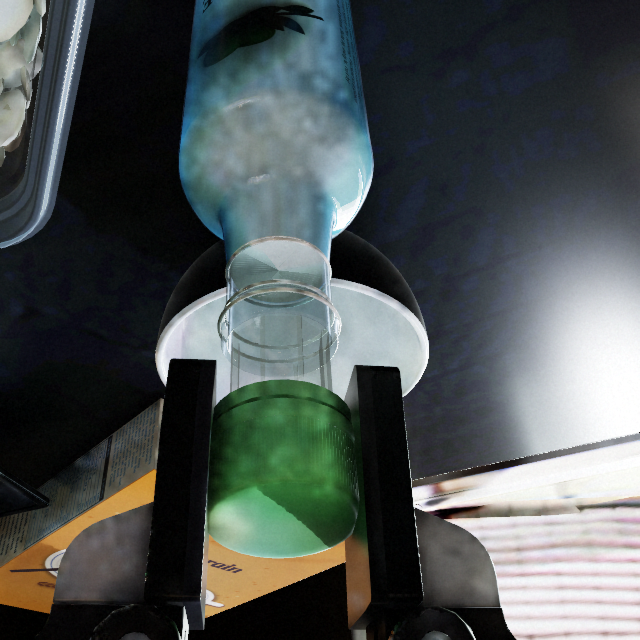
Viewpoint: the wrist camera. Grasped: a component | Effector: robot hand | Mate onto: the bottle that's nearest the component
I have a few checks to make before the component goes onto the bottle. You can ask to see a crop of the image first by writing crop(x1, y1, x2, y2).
crop(110, 210, 480, 580)
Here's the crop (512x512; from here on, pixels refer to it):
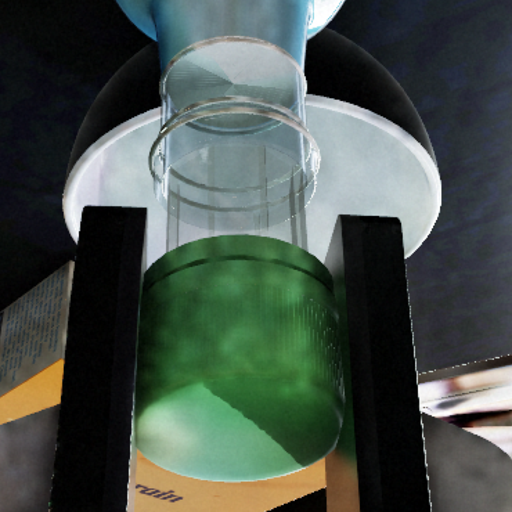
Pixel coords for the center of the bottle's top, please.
[236, 267]
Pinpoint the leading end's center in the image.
[236, 298]
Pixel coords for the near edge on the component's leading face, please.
[235, 232]
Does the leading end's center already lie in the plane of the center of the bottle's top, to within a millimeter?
No
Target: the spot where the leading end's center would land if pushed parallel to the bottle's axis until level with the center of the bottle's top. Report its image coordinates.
[235, 231]
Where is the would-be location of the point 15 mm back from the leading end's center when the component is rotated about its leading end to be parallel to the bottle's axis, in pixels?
[239, 412]
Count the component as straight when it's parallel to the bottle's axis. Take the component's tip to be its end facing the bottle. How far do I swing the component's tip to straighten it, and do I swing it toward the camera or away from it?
8°, toward the camera
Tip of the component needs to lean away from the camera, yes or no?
No
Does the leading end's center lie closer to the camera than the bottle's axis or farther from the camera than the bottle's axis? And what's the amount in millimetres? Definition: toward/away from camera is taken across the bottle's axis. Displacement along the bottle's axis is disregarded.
Closer, 9.4 mm
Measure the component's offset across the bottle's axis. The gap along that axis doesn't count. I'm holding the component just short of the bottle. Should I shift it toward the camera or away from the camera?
I should shift it away from the camera.
